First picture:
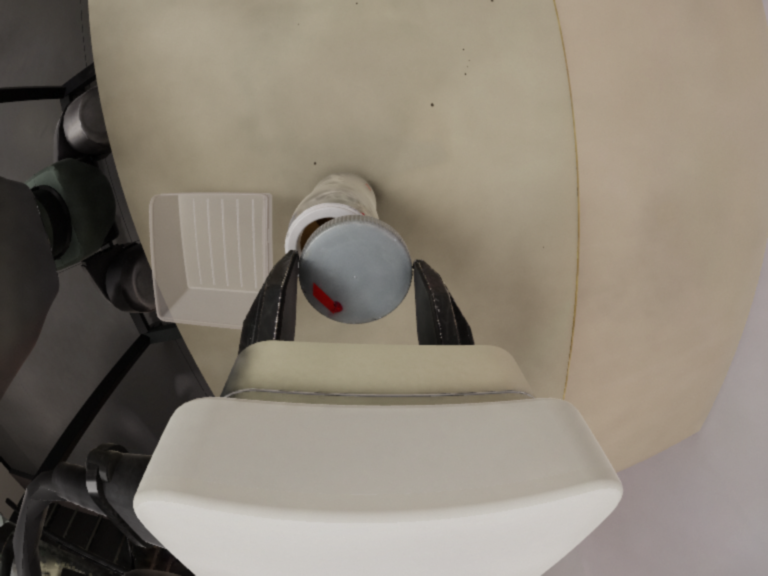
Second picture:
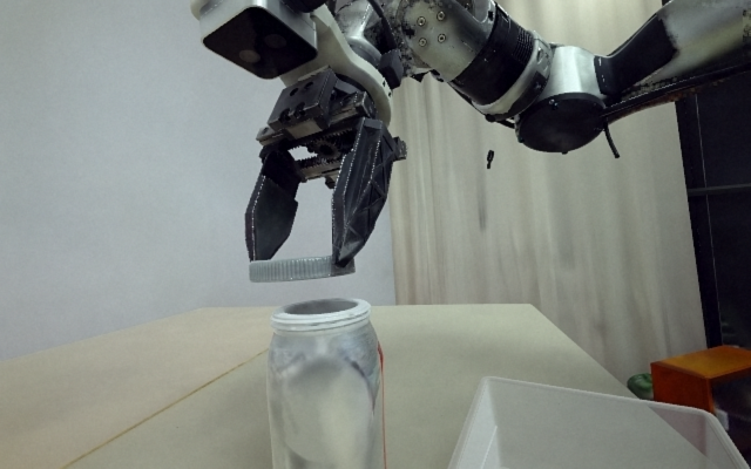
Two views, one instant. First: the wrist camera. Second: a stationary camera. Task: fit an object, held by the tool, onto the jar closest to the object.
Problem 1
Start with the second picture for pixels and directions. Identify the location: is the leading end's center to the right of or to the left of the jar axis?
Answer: Left
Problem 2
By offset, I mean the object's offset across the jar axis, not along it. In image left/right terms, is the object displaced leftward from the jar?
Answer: Yes
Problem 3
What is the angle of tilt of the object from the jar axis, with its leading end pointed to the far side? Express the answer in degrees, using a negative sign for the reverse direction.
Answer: -1
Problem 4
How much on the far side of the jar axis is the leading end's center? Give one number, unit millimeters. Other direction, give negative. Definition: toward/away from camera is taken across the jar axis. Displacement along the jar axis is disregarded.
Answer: 11.1
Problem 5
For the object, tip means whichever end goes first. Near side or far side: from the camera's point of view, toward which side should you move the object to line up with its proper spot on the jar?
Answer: Near side
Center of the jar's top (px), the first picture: [329, 250]
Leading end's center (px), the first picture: [355, 268]
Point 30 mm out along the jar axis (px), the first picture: [323, 275]
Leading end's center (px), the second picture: [304, 276]
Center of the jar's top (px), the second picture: [322, 306]
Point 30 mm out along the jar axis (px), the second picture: [318, 241]
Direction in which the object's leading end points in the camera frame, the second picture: [0.08, 1.00, -0.06]
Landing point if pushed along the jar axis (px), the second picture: [306, 303]
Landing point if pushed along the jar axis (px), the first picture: [356, 258]
